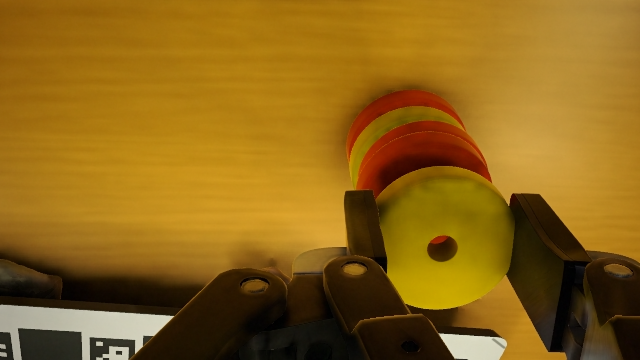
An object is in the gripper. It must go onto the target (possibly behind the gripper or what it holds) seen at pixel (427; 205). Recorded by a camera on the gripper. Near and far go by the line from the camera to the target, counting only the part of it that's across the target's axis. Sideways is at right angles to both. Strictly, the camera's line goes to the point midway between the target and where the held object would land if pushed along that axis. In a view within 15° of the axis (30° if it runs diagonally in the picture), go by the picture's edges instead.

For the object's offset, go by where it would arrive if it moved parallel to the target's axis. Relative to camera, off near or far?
Near
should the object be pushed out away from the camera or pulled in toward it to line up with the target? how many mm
pushed out away from the camera, 1.5 mm
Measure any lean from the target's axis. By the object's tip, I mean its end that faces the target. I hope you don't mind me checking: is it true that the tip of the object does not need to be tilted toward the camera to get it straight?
No
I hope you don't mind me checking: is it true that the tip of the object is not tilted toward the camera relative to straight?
Yes
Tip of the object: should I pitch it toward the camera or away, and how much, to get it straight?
Toward, 10.2°
